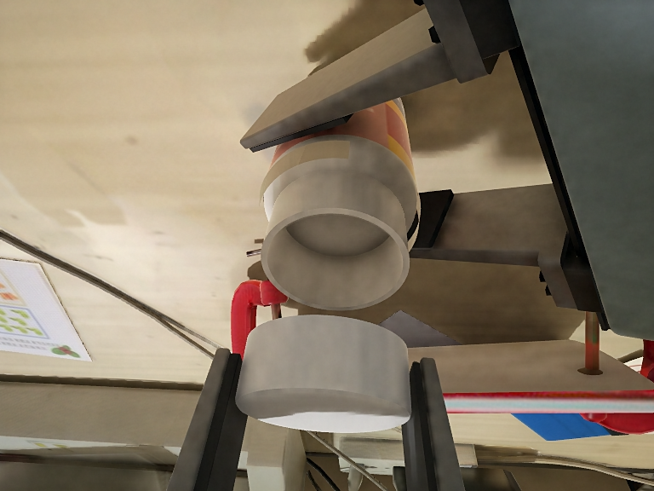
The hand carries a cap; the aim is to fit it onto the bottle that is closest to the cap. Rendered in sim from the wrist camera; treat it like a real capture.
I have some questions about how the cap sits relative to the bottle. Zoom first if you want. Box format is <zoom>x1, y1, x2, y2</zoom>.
<zoom>160, 80, 520, 440</zoom>
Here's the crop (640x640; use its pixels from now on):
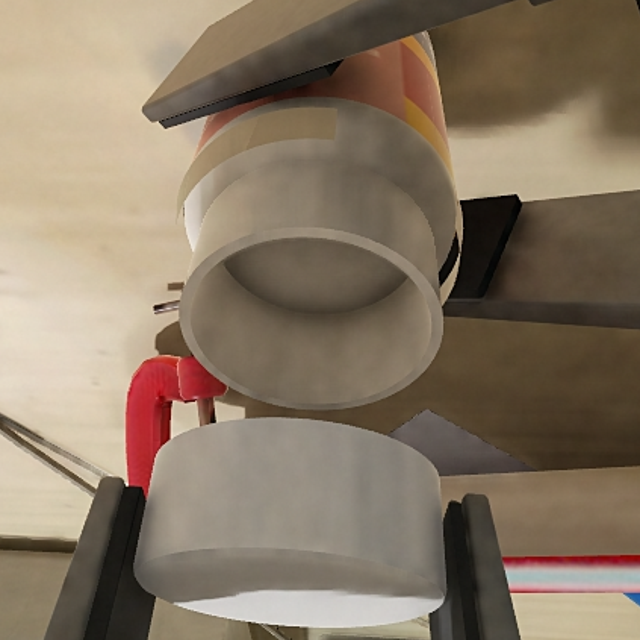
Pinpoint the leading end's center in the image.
x=295, y=481
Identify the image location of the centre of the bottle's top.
x=309, y=331
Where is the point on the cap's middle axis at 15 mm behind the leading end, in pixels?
x=290, y=566
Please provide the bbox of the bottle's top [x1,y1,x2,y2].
[177, 227, 443, 412]
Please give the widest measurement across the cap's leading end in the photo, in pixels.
286 px
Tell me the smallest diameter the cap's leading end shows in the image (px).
108 px
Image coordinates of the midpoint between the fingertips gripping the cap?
x=292, y=531
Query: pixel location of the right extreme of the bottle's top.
x=442, y=342
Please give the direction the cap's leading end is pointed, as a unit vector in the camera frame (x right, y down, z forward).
[0.07, -0.80, 0.60]
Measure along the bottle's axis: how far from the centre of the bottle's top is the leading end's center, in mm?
15.1 mm
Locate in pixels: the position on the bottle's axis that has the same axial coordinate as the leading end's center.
x=304, y=400
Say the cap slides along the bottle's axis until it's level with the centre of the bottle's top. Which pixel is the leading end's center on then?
x=301, y=415
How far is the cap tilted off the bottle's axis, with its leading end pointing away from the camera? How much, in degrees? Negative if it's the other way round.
-9
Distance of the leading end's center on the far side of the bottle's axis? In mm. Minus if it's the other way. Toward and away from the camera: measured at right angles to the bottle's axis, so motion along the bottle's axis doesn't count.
24.6
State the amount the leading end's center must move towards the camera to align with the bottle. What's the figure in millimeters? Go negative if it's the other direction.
24.6
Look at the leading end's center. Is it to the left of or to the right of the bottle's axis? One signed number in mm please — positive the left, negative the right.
0.4
